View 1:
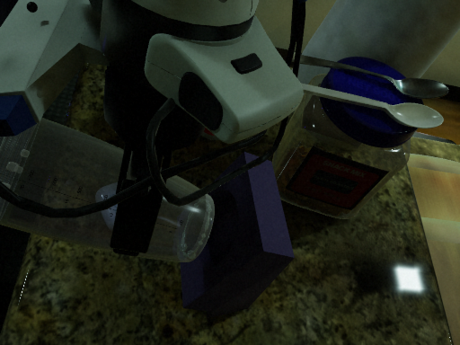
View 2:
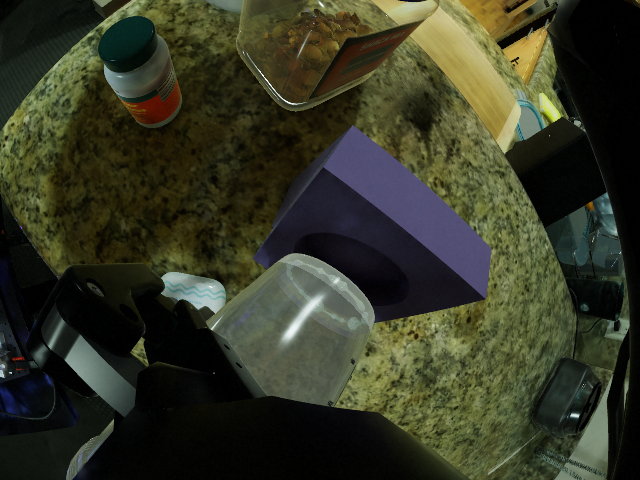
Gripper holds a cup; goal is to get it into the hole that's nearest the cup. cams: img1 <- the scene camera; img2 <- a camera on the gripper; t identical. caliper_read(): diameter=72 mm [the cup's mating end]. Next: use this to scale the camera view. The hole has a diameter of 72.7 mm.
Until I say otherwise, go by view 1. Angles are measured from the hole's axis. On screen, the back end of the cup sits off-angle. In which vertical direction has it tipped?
Up

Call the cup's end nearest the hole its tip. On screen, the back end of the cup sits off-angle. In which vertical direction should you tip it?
Down

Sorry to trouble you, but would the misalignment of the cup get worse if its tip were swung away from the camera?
No

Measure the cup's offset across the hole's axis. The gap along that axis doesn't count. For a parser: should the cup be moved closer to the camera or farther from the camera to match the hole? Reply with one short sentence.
It should be moved closer to the camera.

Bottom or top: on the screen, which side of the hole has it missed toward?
bottom

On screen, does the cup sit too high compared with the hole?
No

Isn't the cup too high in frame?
No
